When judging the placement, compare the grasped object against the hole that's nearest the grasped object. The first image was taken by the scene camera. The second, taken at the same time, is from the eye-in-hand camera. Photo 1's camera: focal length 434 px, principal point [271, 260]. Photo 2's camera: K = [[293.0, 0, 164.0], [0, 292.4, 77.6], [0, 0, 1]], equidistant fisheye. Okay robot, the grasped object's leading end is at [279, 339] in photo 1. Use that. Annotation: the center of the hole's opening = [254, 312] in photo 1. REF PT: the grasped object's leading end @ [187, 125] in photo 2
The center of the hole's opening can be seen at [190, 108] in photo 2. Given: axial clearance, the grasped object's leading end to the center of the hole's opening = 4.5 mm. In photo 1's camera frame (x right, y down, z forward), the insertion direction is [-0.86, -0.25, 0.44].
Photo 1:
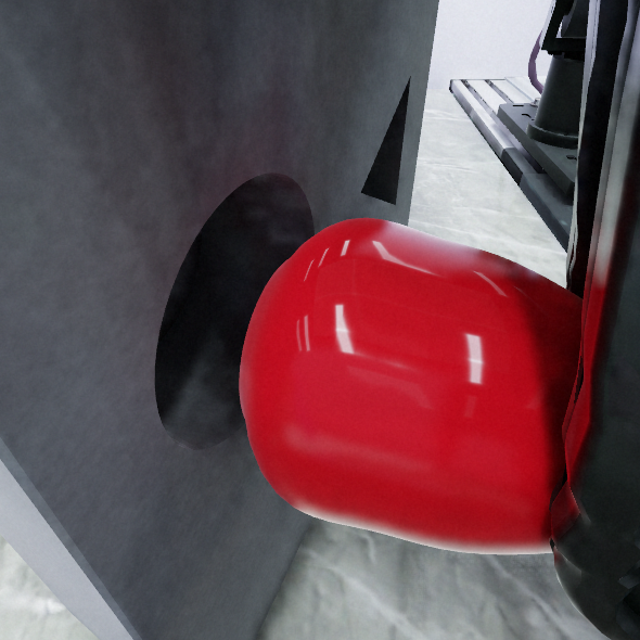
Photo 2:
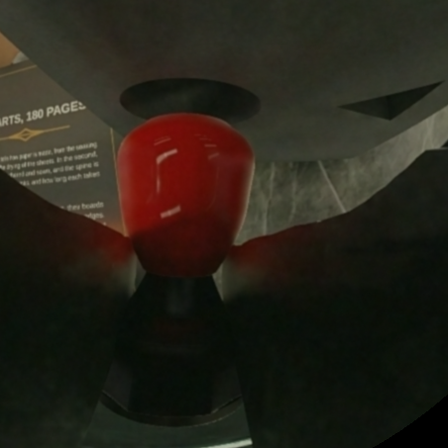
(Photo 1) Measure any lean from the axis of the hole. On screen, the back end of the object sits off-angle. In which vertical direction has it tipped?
Up
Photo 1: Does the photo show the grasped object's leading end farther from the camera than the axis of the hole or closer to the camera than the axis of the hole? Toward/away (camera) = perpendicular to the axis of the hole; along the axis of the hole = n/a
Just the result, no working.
Farther
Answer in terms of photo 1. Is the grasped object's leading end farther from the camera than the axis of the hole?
Yes
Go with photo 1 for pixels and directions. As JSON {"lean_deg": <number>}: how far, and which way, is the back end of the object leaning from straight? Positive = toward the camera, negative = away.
{"lean_deg": 3}
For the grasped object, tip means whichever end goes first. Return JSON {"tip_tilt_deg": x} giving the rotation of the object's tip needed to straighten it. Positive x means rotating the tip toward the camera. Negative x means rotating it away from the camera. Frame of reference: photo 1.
{"tip_tilt_deg": 3}
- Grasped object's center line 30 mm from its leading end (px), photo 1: [515, 406]
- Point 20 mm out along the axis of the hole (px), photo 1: [388, 359]
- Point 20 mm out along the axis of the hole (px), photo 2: [185, 178]
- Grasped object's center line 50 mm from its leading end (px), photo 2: [177, 303]
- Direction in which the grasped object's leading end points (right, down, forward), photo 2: [0.07, -0.86, 0.50]
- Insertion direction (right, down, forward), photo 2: [0.08, -0.90, 0.42]
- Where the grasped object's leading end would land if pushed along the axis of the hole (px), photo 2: [188, 111]
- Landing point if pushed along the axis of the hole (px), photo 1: [253, 329]
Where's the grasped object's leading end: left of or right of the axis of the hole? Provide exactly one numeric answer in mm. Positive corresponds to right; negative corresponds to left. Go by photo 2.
0
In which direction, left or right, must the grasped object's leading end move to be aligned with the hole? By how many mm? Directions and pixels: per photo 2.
0 mm
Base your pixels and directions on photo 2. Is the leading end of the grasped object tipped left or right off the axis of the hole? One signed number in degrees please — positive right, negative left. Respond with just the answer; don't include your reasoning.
-1
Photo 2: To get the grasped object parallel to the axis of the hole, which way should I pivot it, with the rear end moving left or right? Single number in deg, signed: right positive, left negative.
-1
